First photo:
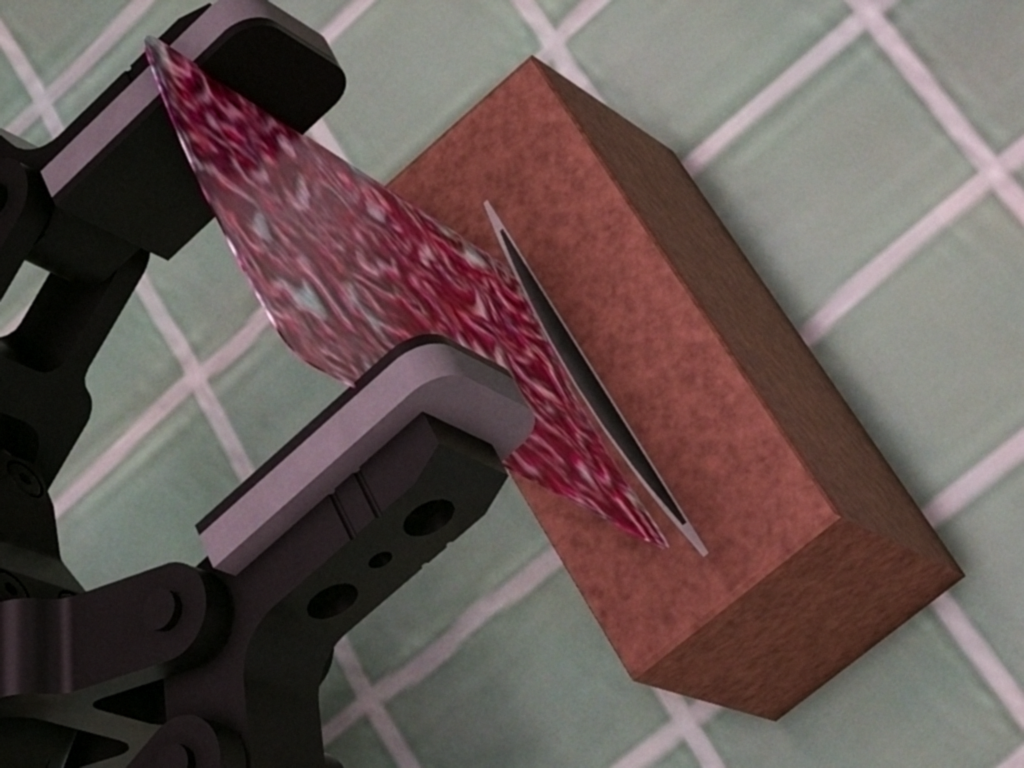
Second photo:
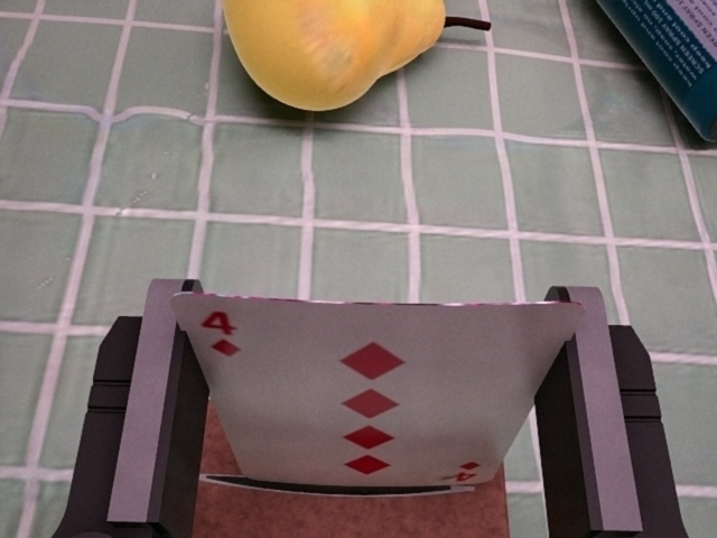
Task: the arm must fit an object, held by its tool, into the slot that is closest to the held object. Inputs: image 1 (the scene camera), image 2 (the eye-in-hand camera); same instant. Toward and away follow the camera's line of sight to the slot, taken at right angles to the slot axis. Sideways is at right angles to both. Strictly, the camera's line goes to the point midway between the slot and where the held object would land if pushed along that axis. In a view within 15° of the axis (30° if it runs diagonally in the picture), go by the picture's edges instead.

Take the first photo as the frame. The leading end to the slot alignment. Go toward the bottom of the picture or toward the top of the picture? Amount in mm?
4.1 mm up

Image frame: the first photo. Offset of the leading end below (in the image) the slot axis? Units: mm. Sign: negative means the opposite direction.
+4.1

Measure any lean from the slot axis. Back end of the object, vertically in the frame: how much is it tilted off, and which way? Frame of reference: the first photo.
3°, up

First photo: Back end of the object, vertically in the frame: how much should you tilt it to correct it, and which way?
3°, down

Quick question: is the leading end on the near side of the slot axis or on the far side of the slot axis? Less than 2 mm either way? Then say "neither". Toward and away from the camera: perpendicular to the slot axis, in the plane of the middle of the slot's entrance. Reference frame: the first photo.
near side

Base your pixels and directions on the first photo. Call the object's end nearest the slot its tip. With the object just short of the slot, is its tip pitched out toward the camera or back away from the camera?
Out toward the camera

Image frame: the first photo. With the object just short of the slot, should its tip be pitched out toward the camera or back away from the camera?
Back away from the camera
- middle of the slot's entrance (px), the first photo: x=583, y=376
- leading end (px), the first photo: x=587, y=409
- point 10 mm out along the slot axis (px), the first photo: x=550, y=360
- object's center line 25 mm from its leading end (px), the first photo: x=492, y=353
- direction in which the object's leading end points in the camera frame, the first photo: [0.54, 0.31, 0.78]
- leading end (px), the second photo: x=367, y=483
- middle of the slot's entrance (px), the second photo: x=329, y=487
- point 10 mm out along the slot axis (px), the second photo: x=333, y=476
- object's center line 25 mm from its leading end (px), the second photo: x=369, y=448
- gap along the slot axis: 6.3 mm
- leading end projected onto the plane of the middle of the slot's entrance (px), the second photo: x=364, y=490
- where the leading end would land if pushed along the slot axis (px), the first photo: x=608, y=419
